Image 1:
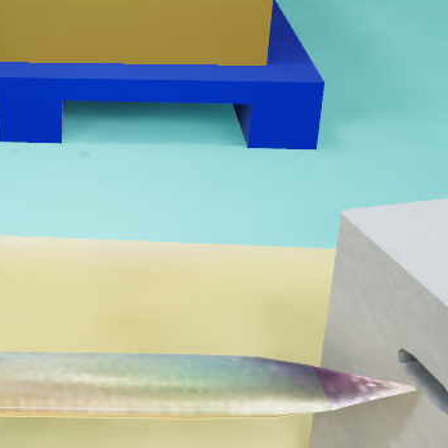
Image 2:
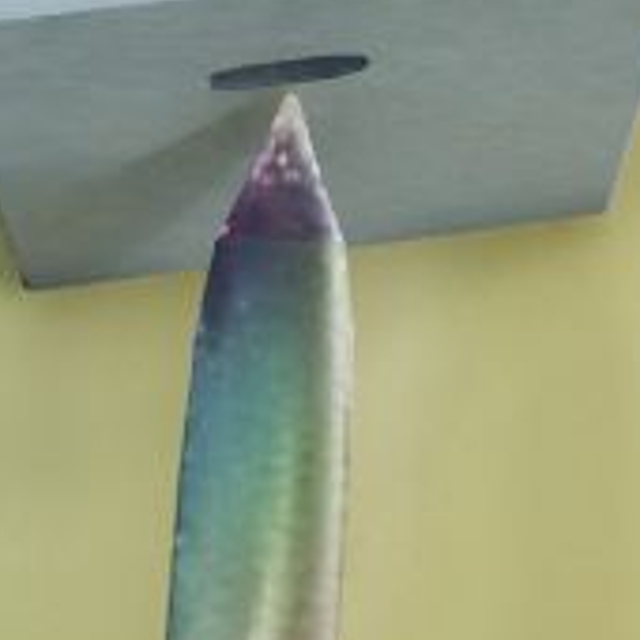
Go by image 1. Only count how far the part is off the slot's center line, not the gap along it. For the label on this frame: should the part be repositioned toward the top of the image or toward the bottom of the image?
Top
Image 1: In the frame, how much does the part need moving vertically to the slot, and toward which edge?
0.8 mm, toward the top edge
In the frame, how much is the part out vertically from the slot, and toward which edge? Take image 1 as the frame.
0.8 mm, toward the bottom edge
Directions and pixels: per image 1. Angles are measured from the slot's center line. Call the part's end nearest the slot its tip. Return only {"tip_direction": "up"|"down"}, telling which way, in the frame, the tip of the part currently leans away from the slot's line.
{"tip_direction": "down"}
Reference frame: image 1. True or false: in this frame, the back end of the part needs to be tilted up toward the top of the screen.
False
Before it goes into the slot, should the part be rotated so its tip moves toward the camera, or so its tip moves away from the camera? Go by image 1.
It should be rotated so its tip moves away from the camera.
